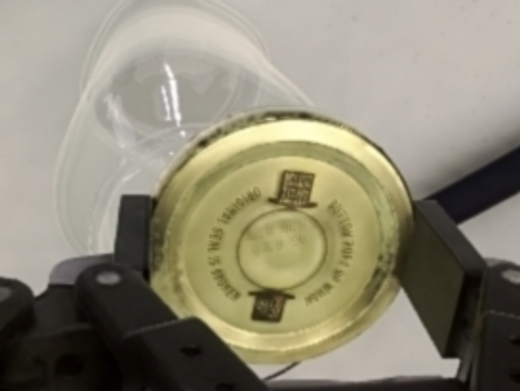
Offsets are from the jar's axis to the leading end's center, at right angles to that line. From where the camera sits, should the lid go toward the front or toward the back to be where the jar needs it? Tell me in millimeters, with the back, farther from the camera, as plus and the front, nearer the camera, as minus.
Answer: +4.6 mm
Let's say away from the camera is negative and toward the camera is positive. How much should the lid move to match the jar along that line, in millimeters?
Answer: -4.6 mm
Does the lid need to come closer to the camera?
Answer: No.
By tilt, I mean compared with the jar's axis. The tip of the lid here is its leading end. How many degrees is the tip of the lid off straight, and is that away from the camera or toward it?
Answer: 3.3°, away from the camera
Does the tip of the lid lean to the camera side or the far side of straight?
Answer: It leans to the far side, by 3.3°.
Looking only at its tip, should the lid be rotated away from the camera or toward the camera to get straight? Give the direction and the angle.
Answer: Toward the camera, 3.3°
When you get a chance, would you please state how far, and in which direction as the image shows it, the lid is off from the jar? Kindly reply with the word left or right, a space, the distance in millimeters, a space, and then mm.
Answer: right 19.2 mm
